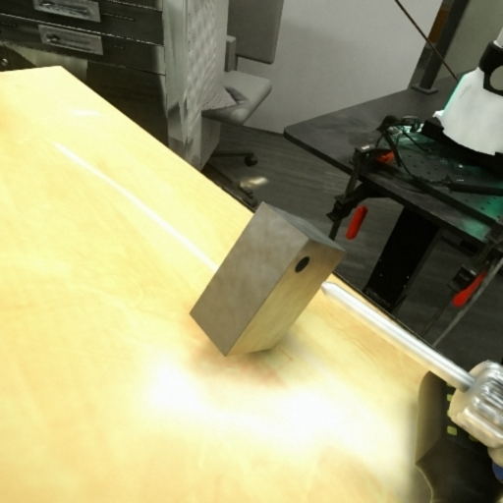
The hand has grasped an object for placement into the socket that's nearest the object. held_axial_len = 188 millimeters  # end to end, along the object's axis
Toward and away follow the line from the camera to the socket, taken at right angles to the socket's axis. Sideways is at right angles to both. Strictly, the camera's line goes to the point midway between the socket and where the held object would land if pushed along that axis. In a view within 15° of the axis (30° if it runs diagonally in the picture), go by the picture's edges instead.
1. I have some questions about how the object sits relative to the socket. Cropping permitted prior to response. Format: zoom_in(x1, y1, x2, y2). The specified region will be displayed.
zoom_in(270, 220, 390, 340)
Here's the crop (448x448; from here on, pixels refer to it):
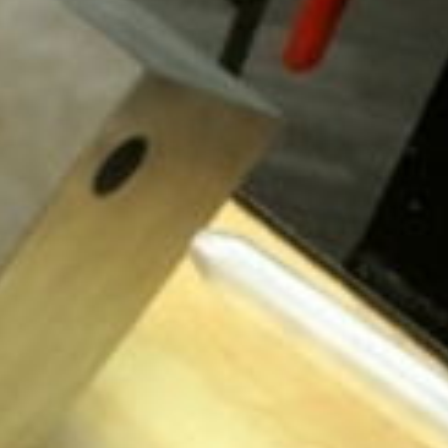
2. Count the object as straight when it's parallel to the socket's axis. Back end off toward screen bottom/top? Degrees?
Toward screen top, 5°
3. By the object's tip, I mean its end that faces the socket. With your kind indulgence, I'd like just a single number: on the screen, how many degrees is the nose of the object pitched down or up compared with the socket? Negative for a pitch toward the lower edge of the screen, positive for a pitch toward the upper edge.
-5°
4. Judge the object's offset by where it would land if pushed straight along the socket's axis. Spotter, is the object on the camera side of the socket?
No
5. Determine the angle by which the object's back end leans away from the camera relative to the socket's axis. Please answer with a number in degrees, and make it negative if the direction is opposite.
10
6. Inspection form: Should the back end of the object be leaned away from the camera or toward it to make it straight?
The back end should be leaned 10° toward the camera.
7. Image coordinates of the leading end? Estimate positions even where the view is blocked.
(195, 239)
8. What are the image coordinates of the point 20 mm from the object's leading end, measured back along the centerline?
(366, 361)
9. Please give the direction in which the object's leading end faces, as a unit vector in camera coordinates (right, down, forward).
[-0.75, -0.55, 0.36]
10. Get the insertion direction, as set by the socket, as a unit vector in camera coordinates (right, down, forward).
[-0.64, -0.58, 0.51]
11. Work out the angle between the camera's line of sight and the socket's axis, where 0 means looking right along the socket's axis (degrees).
67°
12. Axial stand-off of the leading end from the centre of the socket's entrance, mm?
10 mm
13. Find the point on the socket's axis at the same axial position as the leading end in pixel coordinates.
(192, 226)
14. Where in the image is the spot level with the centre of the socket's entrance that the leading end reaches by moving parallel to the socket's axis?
(124, 179)
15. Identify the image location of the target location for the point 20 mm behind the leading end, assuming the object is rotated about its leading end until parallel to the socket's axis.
(351, 373)
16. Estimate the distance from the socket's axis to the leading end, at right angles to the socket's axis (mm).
3 mm
